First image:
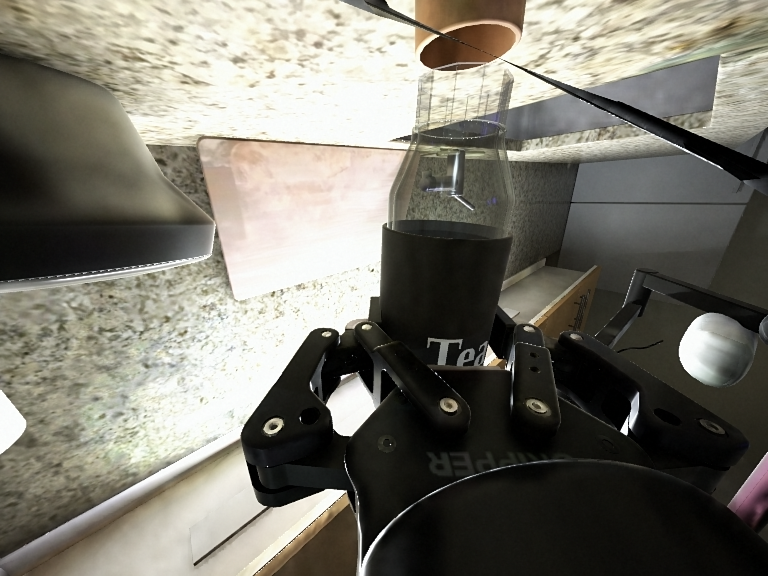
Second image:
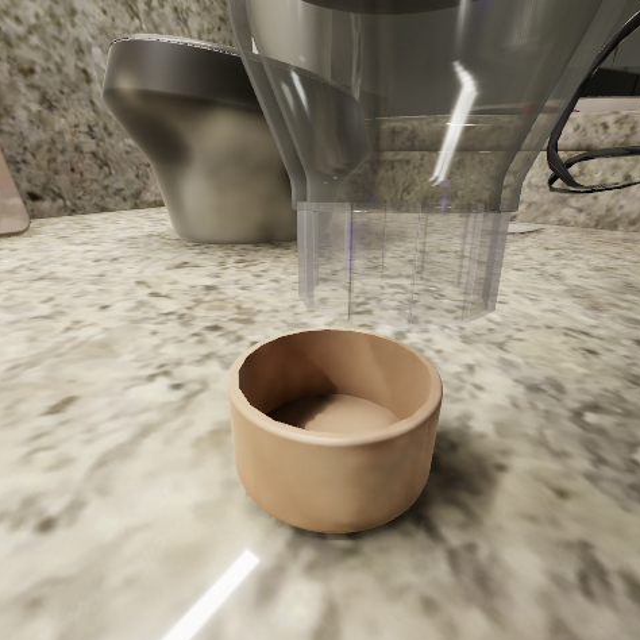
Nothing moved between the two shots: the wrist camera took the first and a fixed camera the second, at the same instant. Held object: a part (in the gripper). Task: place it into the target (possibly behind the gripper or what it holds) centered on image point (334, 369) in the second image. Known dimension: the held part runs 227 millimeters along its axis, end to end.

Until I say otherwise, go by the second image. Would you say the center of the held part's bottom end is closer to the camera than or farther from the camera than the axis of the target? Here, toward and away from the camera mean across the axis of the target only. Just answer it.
Farther
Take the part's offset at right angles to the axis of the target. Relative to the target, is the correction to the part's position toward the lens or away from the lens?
Toward the lens
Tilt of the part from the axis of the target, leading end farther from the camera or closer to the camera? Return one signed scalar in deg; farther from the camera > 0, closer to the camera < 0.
-5
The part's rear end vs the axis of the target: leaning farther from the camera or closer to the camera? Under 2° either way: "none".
Farther
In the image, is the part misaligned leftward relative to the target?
No
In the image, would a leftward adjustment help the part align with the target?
Yes
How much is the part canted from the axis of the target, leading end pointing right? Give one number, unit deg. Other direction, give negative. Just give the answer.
1
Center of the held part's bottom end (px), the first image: [463, 83]
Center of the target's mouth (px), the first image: [465, 51]
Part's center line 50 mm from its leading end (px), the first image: [448, 202]
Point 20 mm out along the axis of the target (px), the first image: [462, 103]
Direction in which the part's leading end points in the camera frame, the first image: [0.04, -0.93, -0.38]
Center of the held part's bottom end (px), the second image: [392, 296]
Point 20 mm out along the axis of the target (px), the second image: [336, 283]
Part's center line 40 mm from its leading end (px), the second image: [406, 82]
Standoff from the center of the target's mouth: 15.8 mm
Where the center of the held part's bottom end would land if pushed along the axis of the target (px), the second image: [386, 360]
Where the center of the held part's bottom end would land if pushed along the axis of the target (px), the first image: [466, 36]
